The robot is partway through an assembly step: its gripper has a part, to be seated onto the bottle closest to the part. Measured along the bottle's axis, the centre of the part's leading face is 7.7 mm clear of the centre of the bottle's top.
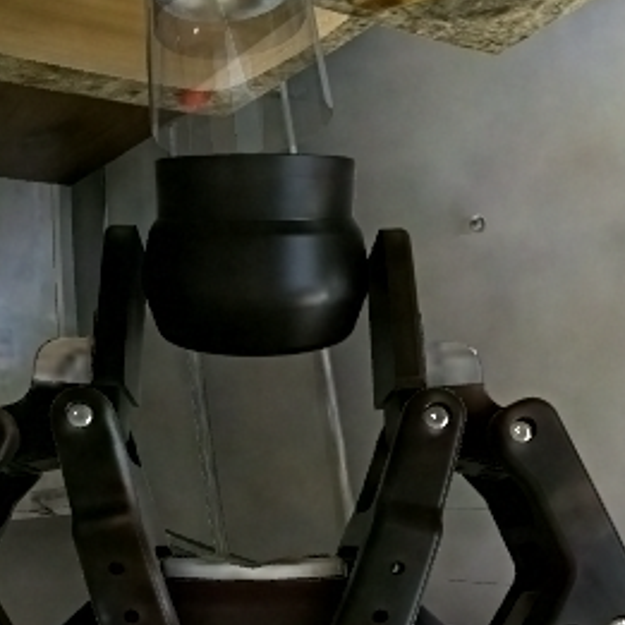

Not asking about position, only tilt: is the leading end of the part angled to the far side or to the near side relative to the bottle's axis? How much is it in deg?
Near side, 11°

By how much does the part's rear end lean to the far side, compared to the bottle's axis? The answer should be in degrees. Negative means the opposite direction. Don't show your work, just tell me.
11

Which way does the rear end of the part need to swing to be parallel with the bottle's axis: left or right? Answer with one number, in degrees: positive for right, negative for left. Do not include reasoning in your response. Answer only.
7

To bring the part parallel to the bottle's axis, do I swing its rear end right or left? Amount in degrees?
Right, 7°

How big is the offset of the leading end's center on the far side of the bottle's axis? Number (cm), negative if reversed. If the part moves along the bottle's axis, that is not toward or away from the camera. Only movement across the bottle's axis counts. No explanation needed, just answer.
0.08

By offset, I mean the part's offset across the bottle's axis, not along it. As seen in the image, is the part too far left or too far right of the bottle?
Too far right

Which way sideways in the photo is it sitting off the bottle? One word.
right

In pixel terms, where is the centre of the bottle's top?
(243, 132)

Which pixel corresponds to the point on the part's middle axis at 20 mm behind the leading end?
(255, 246)

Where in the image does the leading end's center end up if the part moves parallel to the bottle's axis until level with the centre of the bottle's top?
(251, 132)

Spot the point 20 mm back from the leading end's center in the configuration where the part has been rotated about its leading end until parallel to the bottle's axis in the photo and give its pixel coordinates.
(266, 244)
